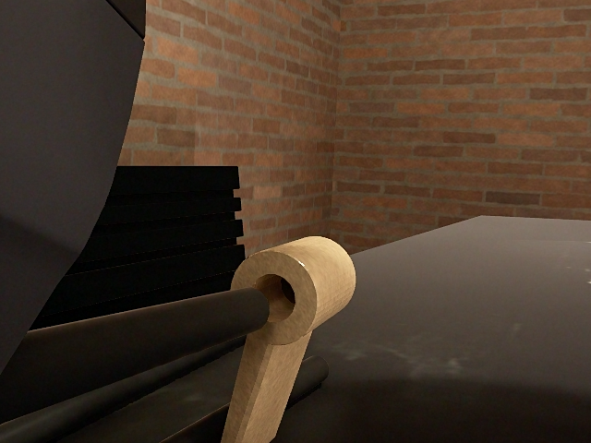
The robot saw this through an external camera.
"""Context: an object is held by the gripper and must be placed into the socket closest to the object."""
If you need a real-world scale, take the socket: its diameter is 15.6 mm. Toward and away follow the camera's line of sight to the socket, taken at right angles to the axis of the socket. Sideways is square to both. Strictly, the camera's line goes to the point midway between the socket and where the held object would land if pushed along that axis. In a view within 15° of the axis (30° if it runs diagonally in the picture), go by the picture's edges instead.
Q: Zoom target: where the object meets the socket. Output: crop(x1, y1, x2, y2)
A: crop(130, 240, 320, 430)
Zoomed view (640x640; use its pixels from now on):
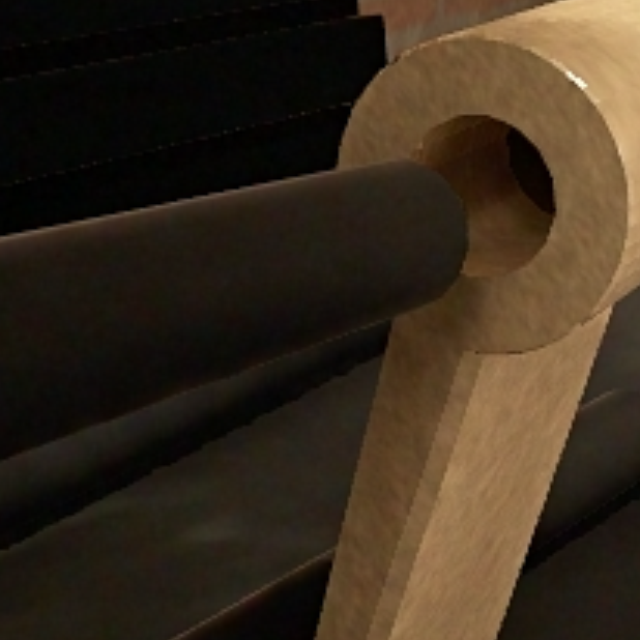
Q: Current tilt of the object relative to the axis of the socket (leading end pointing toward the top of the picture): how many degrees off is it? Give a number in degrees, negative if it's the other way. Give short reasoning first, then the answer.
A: Leading end at [408, 231]
50 mm back along its center line: [89, 321]
If it were straight, that would be at [82, 391]
The difference has a component of 59.5 px toward the top of the picture
At about 14.99 px/mm, that's 59.5 / 14.99 = 4.0 mm
Its rear end leans asin(4.0 / 50) = 5° that way, so its leading end points toward the bottom of the picture
Answer: -5
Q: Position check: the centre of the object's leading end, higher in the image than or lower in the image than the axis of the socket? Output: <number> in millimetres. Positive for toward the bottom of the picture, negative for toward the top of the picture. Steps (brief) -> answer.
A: Leading end at [408, 231], socket at [478, 196]
Gap along the axis ≈ 14.6 mm
Pushed straight in, it lands at [476, 198]
Its miss has a component of 0.9 px toward the bottom of the picture
Scale that way ≈ 10.57 px/mm
Offset = 0.9 / 10.57 = 0.1 mm
Answer: 0.1
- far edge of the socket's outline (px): [412, 229]
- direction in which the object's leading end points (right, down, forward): [0.36, 0.01, 0.93]
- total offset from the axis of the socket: 0.4 mm
